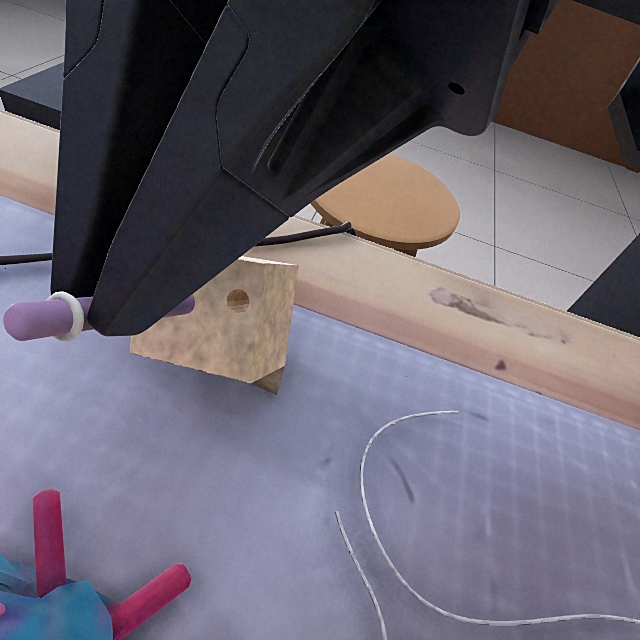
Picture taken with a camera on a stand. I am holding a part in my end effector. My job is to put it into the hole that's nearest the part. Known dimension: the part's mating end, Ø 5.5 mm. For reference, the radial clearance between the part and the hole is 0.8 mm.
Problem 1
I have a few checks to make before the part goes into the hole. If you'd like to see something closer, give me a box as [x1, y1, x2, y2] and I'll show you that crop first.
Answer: [160, 220, 290, 350]
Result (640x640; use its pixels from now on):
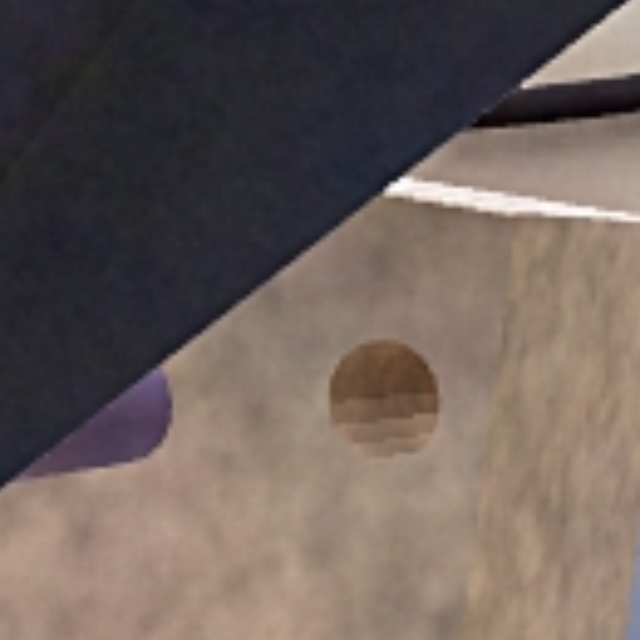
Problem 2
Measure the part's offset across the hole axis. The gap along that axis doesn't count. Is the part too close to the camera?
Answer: Yes.
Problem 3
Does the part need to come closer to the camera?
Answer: No.
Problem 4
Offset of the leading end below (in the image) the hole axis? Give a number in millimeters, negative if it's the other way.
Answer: -1.3
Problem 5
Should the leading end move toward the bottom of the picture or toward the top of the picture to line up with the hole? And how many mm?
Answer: down, 1.3 mm
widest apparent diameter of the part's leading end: 120 px
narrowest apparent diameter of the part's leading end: 99 px
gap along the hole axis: 26.2 mm
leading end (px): (131, 401)
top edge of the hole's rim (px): (376, 339)
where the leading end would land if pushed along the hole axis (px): (397, 376)
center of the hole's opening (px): (383, 401)
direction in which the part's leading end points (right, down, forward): [0.33, -0.12, 0.94]
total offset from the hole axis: 1.7 mm
